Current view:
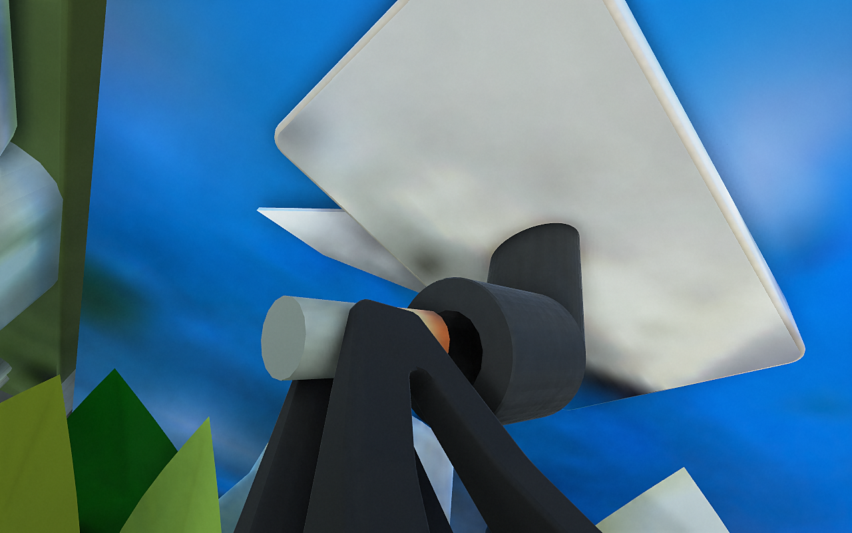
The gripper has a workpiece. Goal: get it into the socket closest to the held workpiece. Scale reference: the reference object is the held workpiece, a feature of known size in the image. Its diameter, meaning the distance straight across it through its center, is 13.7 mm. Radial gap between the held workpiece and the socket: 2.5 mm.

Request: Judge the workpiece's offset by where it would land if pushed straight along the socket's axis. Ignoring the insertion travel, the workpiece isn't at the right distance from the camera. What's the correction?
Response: Bring it closer to the camera.
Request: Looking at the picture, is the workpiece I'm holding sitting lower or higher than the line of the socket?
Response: higher
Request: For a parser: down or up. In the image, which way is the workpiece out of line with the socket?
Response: up
